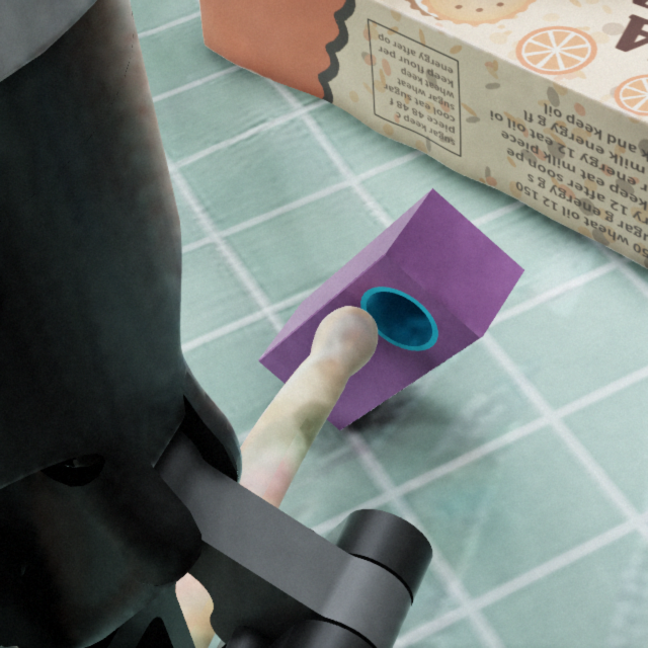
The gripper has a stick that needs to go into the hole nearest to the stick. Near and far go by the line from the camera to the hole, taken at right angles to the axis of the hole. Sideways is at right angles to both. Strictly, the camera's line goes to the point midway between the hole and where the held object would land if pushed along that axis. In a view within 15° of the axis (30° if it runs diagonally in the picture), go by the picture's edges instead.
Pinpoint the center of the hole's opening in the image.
(399, 319)
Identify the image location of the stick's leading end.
(360, 315)
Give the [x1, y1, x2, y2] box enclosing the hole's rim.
[366, 291, 432, 346]
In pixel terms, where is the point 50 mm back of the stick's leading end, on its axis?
(272, 473)
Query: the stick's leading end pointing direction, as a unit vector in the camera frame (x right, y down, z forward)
[0.39, -0.68, 0.62]
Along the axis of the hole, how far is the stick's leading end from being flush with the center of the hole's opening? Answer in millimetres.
2.1 mm
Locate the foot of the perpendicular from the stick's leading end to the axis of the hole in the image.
(394, 325)
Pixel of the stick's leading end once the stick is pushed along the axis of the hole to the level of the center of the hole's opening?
(364, 309)
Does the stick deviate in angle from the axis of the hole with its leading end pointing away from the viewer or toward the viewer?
away
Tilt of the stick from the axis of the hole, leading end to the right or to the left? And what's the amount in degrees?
left, 5°
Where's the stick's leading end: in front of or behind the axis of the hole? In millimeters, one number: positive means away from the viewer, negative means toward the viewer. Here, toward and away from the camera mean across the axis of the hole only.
4.5
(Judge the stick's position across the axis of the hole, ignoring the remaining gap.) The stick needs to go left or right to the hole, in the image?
Right
